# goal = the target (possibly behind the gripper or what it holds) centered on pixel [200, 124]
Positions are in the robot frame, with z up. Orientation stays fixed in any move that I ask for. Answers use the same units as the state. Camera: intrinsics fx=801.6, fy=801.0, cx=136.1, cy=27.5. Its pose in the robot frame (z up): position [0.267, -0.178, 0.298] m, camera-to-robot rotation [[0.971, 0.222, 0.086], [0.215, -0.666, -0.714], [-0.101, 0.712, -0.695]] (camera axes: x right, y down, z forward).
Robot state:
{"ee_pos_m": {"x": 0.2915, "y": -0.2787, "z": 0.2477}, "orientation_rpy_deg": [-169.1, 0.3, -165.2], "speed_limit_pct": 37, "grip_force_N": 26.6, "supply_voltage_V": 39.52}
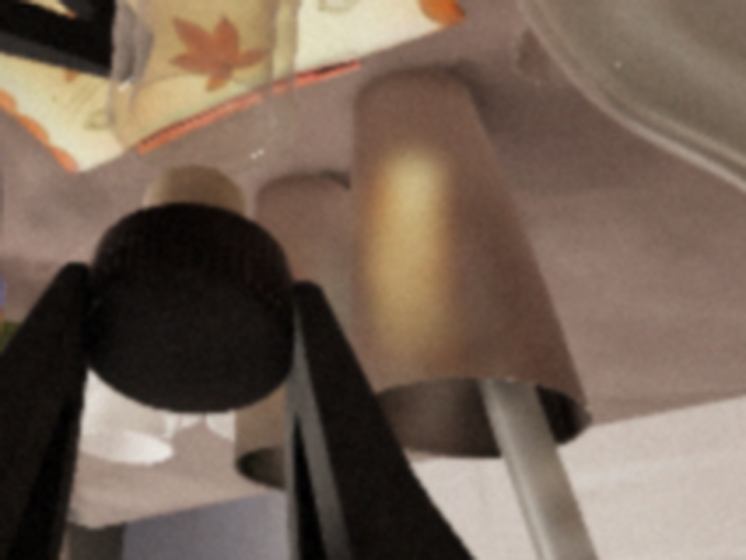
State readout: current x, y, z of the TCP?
{"x": 0.2915, "y": -0.2787, "z": 0.2477}
